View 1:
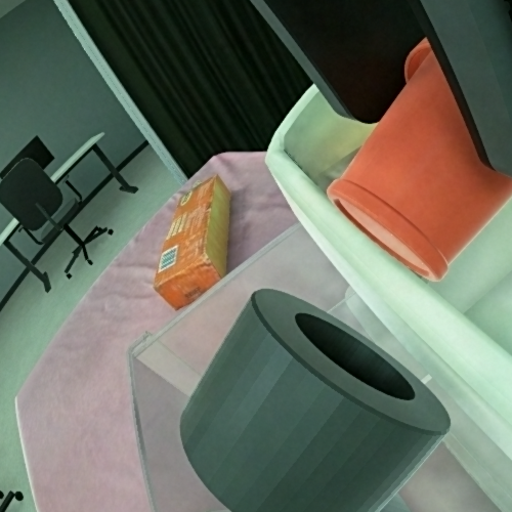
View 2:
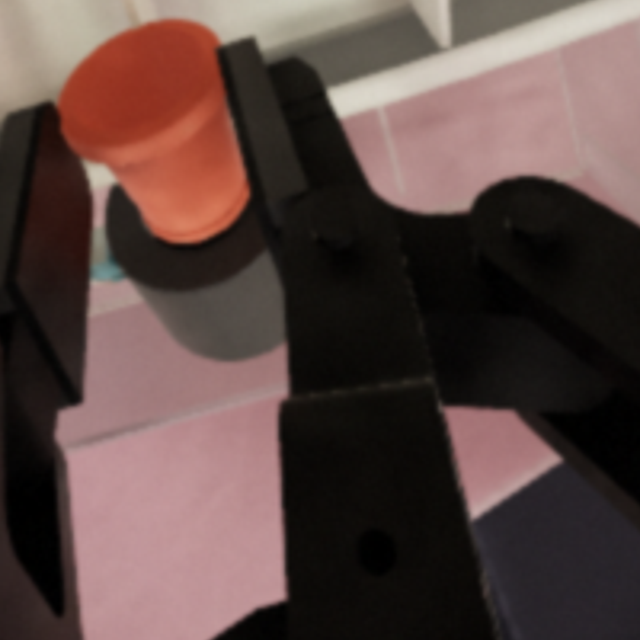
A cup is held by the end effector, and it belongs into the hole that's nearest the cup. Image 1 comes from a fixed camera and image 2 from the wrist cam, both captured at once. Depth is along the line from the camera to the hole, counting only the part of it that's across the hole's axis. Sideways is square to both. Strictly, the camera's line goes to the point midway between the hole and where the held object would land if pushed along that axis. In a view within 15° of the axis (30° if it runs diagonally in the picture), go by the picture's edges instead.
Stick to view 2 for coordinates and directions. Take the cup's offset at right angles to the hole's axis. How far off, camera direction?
16.9 mm too close to the camera.
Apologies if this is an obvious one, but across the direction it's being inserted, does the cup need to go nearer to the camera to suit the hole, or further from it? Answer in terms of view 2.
further
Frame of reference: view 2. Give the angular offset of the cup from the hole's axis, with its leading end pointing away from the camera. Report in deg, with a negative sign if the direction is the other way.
-5
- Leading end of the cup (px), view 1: [381, 238]
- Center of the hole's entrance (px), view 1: [356, 354]
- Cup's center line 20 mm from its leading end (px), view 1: [460, 140]
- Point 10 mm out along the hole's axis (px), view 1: [386, 311]
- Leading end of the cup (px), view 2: [197, 193]
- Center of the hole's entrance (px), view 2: [197, 189]
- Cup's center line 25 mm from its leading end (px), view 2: [147, 95]
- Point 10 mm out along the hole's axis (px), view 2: [181, 161]
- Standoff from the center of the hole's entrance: 19.6 mm
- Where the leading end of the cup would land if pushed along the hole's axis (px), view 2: [231, 250]
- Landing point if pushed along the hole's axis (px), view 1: [306, 347]
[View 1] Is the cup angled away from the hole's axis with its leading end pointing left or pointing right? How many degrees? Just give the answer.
Left, 4°
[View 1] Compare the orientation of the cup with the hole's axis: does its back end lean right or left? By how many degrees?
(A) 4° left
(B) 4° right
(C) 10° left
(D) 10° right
B
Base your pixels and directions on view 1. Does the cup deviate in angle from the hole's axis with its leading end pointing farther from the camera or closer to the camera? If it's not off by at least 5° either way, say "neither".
neither
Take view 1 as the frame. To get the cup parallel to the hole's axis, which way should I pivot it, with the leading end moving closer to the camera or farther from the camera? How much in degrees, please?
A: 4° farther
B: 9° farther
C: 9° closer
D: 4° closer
A
